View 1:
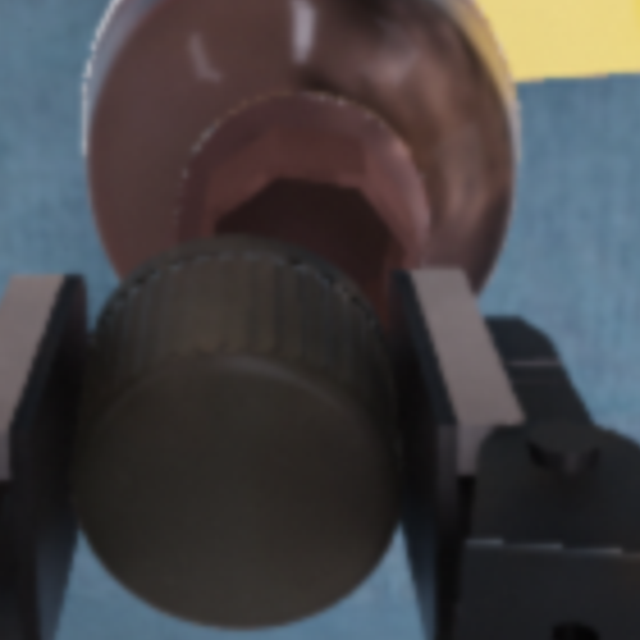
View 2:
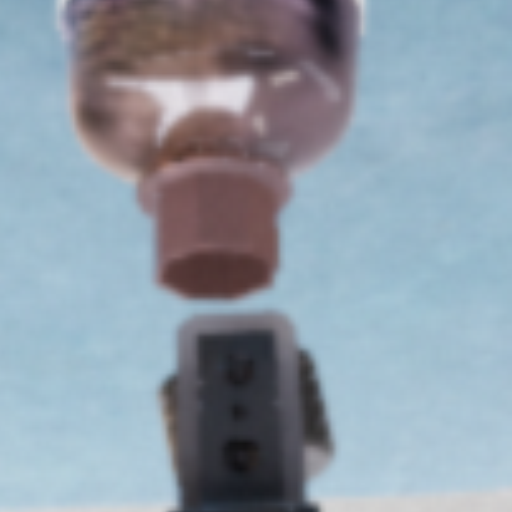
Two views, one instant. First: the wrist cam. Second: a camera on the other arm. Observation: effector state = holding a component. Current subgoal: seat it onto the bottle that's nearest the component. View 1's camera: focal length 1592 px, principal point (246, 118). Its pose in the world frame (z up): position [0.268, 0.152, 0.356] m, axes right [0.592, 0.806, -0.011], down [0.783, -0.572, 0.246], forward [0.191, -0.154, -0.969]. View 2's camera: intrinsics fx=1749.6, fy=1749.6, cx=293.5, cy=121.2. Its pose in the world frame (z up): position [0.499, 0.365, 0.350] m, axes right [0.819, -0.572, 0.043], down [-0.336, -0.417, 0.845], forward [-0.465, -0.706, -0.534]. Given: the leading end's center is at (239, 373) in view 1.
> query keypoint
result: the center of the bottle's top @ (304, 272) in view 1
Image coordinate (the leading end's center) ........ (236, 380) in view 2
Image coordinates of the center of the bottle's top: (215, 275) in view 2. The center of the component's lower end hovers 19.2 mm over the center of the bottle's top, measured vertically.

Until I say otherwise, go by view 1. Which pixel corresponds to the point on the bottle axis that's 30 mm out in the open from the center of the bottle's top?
(312, 386)
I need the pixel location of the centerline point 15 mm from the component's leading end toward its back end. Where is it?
(238, 469)
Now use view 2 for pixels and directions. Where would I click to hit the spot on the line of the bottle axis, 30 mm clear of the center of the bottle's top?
(218, 419)
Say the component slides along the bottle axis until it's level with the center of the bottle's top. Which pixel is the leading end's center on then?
(233, 290)
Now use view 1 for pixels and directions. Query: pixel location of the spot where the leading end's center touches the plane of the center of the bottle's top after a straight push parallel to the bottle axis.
(242, 302)
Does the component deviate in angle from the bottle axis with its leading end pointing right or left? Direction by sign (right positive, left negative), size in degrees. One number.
-0.1
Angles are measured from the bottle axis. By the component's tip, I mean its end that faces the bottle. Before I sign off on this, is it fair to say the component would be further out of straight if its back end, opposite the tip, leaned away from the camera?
Yes
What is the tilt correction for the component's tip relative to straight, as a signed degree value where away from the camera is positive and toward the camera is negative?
+10.6°
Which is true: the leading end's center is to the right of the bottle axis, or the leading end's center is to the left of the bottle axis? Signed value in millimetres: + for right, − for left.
-6.7
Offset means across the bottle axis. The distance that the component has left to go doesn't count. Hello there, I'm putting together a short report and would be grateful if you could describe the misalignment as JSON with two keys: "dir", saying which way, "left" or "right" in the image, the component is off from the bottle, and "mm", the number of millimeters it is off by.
{"dir": "left", "mm": 6.7}
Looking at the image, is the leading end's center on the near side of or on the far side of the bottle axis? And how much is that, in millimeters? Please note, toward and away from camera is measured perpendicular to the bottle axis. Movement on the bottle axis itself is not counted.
Far side, 3.3 mm
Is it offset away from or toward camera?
Away
